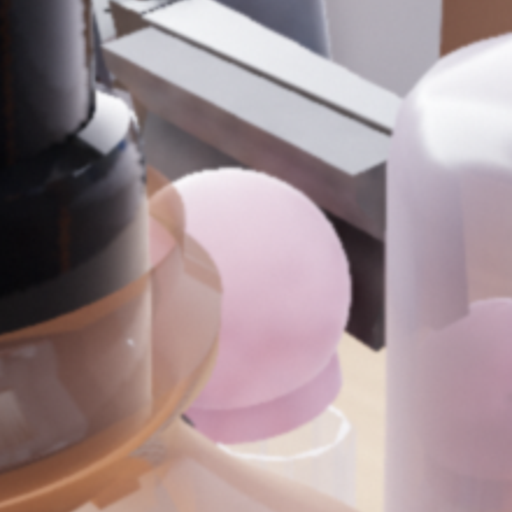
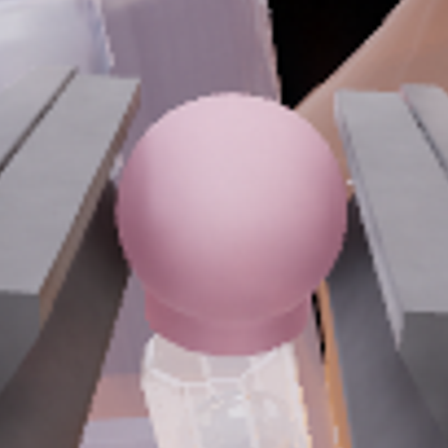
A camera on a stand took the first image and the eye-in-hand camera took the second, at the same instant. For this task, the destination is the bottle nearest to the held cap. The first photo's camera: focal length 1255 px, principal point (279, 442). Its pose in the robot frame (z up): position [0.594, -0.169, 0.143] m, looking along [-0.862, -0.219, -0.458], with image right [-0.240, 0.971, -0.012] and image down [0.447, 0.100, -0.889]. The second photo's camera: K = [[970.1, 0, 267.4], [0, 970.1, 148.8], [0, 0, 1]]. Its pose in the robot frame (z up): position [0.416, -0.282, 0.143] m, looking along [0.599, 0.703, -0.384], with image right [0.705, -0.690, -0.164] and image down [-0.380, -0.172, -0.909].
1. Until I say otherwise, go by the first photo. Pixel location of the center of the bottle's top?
(274, 425)
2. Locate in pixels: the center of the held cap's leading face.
(257, 395)
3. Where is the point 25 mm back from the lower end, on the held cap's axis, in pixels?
(201, 186)
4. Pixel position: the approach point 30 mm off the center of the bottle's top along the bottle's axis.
(270, 162)
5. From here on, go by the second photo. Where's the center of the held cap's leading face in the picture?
(226, 308)
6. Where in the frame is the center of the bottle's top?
(215, 341)
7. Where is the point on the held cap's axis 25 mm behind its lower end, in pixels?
(237, 108)
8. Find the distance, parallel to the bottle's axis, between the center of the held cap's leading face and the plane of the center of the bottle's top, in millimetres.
4.3 mm
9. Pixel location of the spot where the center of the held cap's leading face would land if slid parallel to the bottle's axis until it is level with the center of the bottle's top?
(233, 338)
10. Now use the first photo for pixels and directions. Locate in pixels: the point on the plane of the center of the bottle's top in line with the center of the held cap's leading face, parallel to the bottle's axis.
(258, 430)
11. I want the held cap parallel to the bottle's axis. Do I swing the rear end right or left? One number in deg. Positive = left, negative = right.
-12
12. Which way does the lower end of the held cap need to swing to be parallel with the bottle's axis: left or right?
Left
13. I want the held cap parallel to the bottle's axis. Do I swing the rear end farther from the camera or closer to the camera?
Farther
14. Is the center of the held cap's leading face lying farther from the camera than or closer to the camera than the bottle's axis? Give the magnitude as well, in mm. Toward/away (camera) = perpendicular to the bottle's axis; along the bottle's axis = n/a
Closer, 1.1 mm
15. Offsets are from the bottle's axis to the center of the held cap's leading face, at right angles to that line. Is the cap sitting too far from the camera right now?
No
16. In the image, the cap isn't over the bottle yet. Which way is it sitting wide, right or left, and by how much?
Left, 1.8 mm
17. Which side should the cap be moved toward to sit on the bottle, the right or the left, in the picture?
right
